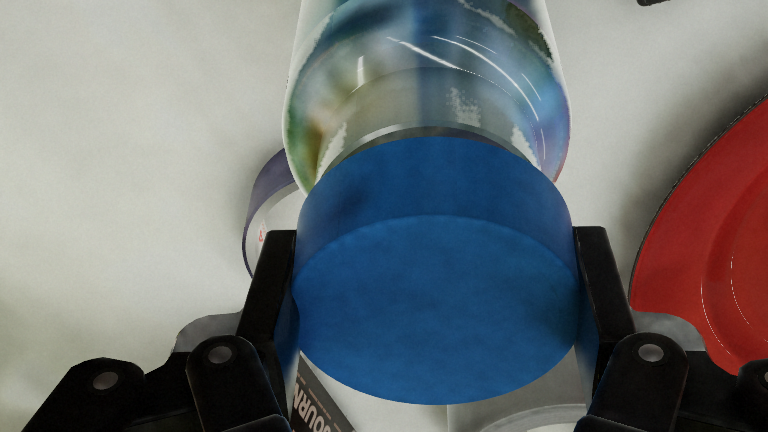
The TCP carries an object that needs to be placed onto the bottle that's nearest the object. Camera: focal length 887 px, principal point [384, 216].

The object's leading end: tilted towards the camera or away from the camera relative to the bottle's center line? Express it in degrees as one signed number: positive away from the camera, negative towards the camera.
-3.5
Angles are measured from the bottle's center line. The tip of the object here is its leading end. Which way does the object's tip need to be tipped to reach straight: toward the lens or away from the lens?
Away from the lens, by 3.5°.
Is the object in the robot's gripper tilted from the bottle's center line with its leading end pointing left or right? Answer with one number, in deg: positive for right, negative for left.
1.4
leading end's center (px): [433, 242]
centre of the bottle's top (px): [429, 217]
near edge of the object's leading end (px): [429, 135]
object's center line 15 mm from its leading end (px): [433, 294]
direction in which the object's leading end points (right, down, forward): [0.04, -0.70, 0.72]
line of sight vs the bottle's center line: 40.8°
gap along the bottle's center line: 7 mm
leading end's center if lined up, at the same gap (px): [429, 238]
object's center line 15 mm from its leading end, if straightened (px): [435, 291]
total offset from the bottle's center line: 1 mm
